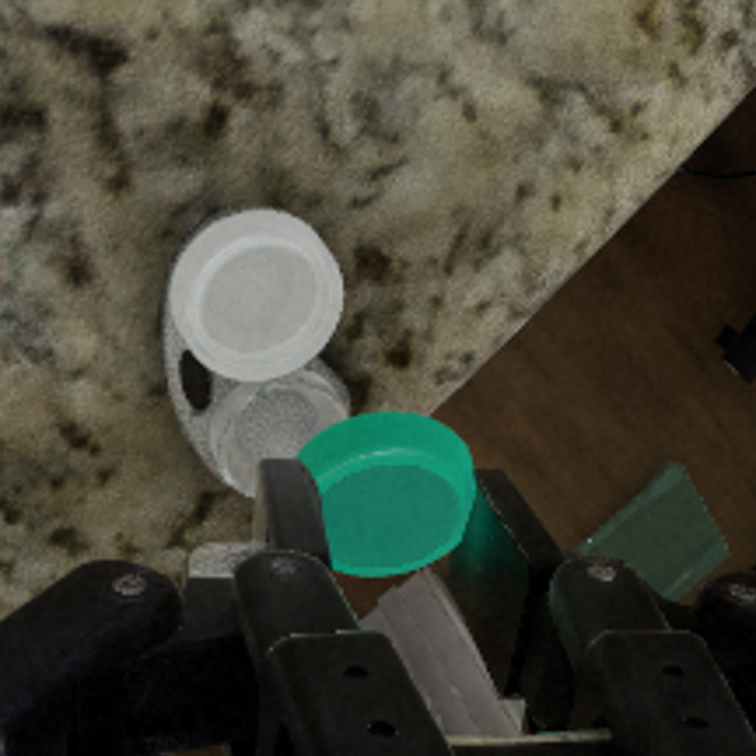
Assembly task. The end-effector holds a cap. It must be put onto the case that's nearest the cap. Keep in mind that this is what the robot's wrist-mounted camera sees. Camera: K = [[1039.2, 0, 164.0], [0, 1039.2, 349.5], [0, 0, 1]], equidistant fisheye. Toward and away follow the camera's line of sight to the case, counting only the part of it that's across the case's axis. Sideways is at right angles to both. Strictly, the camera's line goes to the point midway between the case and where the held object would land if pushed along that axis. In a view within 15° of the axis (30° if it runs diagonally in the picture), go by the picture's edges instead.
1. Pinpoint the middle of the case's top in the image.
[284, 442]

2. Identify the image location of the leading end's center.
[379, 481]

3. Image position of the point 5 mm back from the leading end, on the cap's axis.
[383, 502]

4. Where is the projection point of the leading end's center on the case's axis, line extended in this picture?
[344, 550]

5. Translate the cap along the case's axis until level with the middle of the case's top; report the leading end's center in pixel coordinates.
[312, 379]

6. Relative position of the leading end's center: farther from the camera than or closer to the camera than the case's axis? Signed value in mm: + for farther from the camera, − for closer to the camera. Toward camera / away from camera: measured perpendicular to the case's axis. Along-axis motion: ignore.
-9.6

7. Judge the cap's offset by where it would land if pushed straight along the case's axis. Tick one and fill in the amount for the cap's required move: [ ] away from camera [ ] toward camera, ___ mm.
Away from camera, 9.6 mm

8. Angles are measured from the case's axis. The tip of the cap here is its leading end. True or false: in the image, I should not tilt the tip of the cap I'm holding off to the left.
False

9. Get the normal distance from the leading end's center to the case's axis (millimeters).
14.6
